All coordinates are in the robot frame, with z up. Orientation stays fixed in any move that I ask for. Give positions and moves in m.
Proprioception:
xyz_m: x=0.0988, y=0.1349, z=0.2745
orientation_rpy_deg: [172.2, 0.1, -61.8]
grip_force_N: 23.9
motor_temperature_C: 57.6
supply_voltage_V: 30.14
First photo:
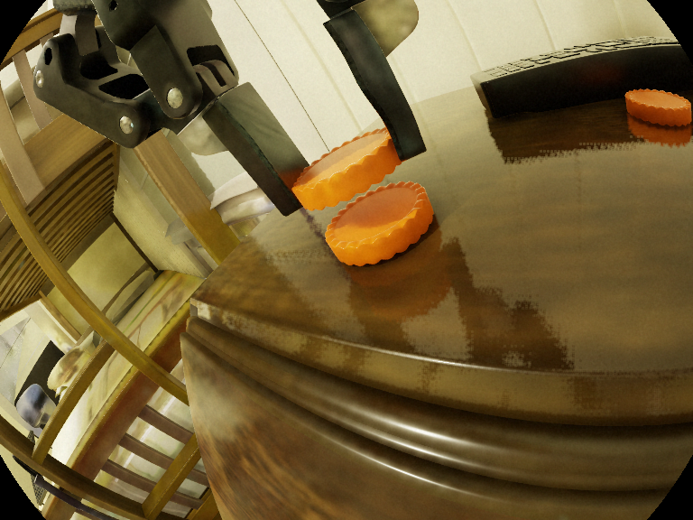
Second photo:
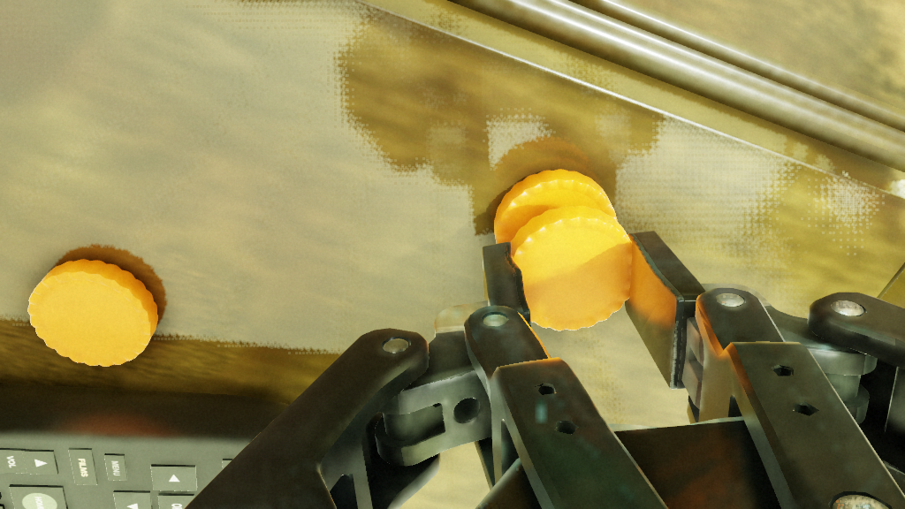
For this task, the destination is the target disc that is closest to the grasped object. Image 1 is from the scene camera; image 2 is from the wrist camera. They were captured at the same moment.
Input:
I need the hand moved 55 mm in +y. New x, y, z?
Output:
x=0.0988, y=0.1899, z=0.2745
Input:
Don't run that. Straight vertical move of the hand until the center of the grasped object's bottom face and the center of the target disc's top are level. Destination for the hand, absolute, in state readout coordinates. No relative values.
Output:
x=0.0988, y=0.1349, z=0.2634
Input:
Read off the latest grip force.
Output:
23.9 N
